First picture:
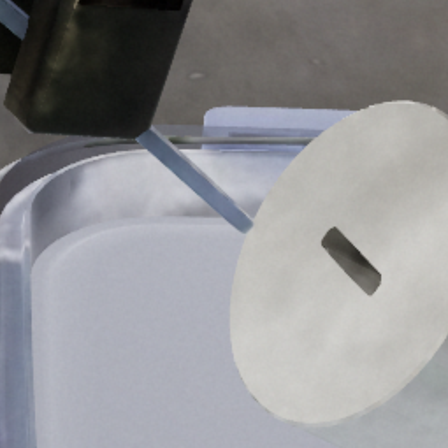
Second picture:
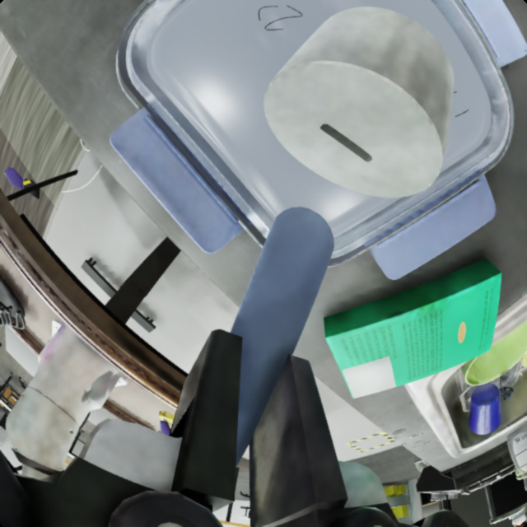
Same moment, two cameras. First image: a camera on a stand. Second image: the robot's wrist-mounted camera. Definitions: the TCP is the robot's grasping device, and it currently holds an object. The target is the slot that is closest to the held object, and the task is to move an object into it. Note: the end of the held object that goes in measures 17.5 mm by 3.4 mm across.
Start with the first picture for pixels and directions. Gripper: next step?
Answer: Swing the object's rear end 9° down in the image and 6° farther from the camera, pivoting on its leading end. Move the object 2.1 mm up in the image. Then push it straight in.
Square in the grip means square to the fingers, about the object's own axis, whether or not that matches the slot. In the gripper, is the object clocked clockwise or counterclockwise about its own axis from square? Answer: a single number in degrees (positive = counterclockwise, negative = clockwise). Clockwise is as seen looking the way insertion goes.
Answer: 1
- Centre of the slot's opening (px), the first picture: [351, 260]
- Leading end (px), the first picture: [239, 217]
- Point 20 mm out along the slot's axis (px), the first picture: [264, 215]
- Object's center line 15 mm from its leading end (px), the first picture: [184, 172]
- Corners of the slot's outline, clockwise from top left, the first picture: [333, 223], [385, 278], [369, 298], [318, 243]
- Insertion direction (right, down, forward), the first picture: [0.67, 0.34, 0.66]
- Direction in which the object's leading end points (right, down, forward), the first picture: [0.53, 0.45, 0.72]
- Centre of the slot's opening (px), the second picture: [347, 142]
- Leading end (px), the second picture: [312, 212]
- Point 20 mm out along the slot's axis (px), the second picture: [320, 196]
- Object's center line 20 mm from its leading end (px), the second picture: [287, 280]
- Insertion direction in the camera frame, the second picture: [0.47, -0.88, 0.08]
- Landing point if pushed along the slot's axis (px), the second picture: [345, 146]
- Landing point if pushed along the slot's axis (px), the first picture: [345, 272]
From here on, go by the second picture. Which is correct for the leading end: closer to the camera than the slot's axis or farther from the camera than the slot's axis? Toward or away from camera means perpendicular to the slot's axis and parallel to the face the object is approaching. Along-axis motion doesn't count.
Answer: Farther
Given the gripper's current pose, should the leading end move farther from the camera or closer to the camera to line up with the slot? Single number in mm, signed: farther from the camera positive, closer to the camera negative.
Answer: -2.1
